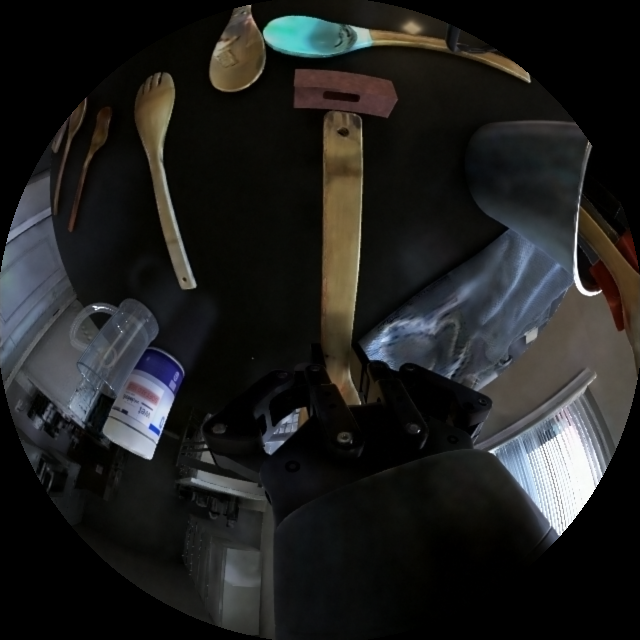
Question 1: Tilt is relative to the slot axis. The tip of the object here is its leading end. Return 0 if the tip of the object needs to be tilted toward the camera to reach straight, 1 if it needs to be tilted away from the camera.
1

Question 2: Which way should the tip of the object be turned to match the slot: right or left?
Left

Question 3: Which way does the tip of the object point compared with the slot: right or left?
Right

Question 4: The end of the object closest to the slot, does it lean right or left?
It leans right.
